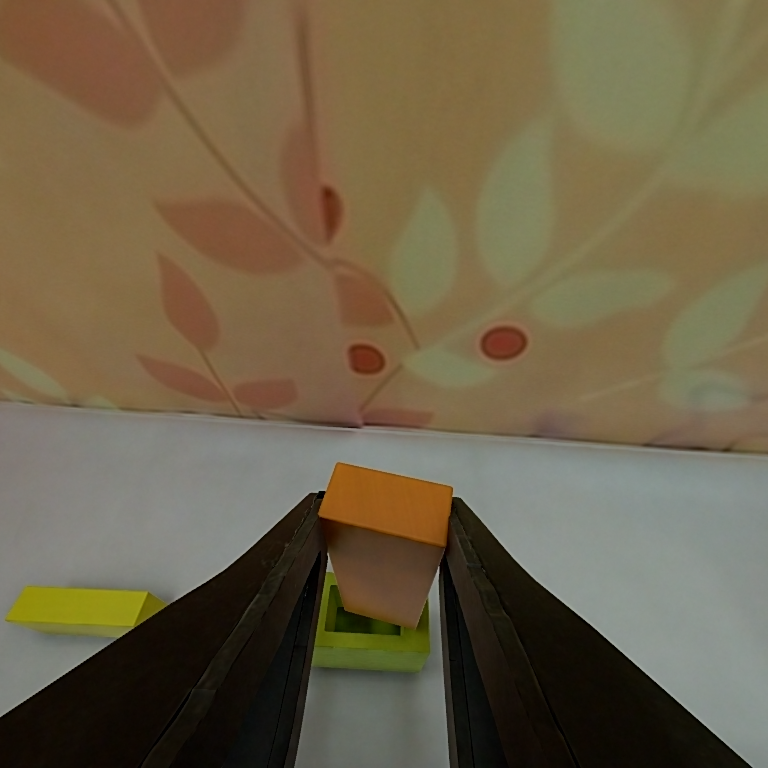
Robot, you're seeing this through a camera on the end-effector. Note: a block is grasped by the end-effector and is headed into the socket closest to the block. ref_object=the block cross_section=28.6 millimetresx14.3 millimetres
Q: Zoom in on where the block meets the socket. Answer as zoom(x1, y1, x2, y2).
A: zoom(280, 470, 500, 690)
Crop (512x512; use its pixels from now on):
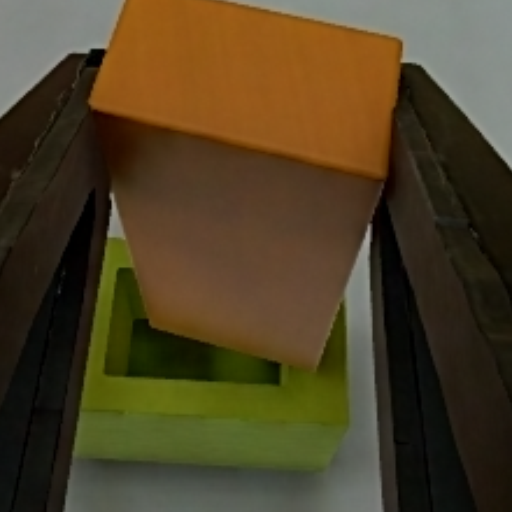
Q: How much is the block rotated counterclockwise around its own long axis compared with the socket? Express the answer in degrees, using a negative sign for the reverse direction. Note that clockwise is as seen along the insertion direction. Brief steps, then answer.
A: Across its bottom, its midline runs from (161, 281) to (323, 325)
Matched to the socket, that would run from (158, 298) to (324, 307)
So it's rolled about 11° clockwise
Answer: -11
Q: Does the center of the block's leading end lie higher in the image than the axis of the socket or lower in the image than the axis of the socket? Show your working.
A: Bottom at (241, 303), socket at (199, 324)
Gap along the axis ≈ 2.4 mm
Pushed straight in, it lands at (240, 307)
Its miss has a component of 17.3 px up in the image
Scale that way ≈ 6.56 px/mm
Offset = 17.3 / 6.56 = 2.6 mm
Answer: higher
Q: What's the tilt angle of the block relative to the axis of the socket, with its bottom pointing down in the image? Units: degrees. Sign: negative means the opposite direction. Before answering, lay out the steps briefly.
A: Bottom at (241, 303)
50 mm back along its center line: (244, 205)
If it were straight, that would be at (243, 197)
The difference has a component of 7.7 px down in the image
At about 8.01 px/mm, that's 7.7 / 8.01 = 1.0 mm
Its top leans asin(1.0 / 50) = 1° that way, so its bottom points up in the image
Answer: -1
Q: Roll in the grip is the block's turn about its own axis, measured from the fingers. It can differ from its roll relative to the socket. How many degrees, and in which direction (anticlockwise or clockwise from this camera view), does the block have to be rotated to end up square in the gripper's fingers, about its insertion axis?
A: 10°, anticlockwise
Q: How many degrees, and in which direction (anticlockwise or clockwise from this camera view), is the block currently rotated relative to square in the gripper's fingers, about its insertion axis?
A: 10°, clockwise
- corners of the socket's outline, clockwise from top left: (117, 267), (289, 276), (288, 386), (102, 375)
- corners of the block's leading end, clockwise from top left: (172, 239), (329, 279), (315, 373), (148, 327)
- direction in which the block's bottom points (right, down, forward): [-0.01, 0.68, 0.73]
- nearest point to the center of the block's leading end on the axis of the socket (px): (198, 320)
